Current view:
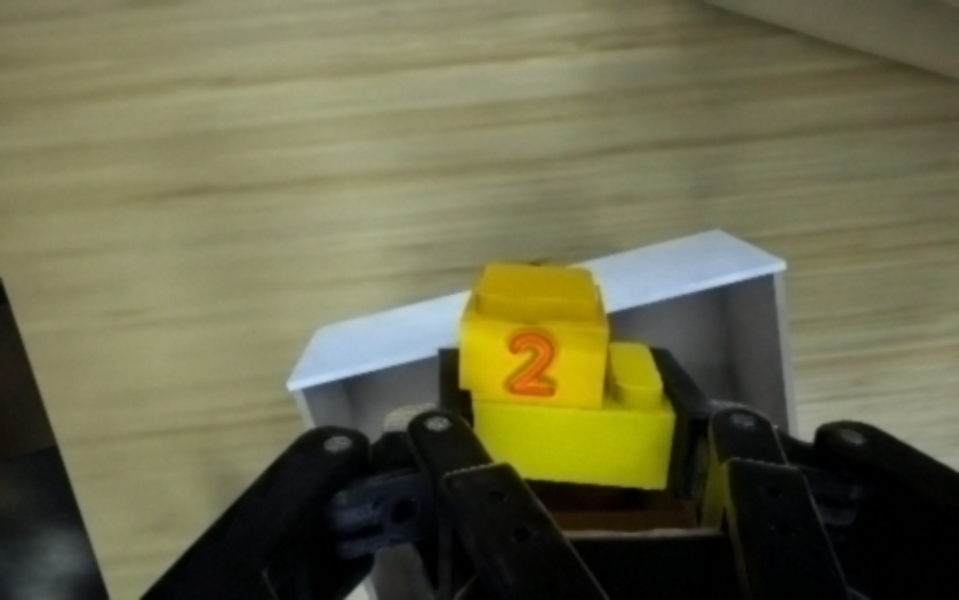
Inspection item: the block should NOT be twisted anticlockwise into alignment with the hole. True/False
False
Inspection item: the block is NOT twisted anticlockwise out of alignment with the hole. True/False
True
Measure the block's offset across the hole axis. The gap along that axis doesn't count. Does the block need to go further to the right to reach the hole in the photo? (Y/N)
Y
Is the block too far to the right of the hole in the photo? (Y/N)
N
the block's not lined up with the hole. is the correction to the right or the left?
to the right
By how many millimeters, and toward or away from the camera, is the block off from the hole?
18.6 mm toward the camera.
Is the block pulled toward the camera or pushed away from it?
pulled
